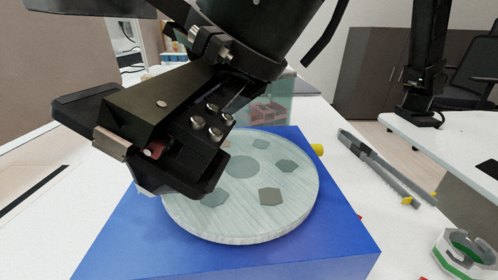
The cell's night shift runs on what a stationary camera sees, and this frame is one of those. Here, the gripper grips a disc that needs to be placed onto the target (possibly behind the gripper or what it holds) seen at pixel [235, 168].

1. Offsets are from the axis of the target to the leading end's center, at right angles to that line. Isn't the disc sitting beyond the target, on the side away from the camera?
No

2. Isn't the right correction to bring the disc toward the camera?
No

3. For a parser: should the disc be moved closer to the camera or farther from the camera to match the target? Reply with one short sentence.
It should be moved farther from the camera.

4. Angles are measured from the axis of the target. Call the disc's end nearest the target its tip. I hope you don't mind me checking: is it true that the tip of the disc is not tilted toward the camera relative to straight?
Yes

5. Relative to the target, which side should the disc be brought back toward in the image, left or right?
Left

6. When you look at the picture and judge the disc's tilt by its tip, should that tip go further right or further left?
The tip should go further right.

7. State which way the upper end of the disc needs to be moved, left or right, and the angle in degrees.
Left, 3 degrees

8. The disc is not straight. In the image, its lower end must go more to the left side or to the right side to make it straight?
right
